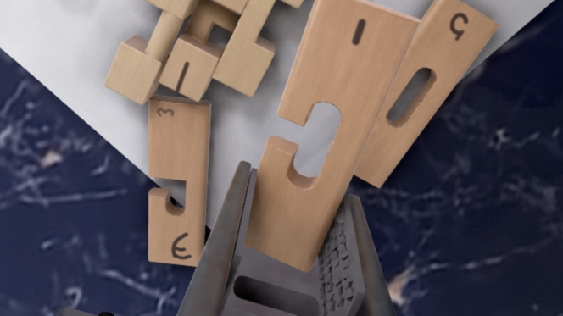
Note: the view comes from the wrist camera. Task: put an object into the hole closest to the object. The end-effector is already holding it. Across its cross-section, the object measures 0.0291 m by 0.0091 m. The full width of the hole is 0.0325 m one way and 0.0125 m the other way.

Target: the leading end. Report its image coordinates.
[273, 250]
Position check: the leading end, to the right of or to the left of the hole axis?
left
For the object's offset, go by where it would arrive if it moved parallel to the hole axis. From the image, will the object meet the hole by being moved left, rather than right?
No
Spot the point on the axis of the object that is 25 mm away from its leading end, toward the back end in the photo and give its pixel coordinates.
[295, 193]
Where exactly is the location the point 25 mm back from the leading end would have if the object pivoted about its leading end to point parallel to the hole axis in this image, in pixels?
[296, 190]
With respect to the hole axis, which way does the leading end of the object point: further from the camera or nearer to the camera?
further
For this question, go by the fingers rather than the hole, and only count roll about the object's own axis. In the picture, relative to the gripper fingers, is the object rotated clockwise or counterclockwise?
It's rotated clockwise.
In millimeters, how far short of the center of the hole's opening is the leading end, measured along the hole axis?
16.5 mm
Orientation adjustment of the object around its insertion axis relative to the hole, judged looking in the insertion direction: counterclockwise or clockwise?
counterclockwise
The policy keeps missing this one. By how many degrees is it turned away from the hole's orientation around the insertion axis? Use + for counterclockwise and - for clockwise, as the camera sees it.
-12.0°
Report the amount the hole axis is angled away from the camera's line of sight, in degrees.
52.0
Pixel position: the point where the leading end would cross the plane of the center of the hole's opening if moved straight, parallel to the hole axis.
[260, 286]
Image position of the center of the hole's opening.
[276, 297]
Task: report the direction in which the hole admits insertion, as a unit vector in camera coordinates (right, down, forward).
[-0.30, 0.88, 0.36]
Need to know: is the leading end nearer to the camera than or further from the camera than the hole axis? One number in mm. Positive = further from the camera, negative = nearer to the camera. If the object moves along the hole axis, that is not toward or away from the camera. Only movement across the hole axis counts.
1.8
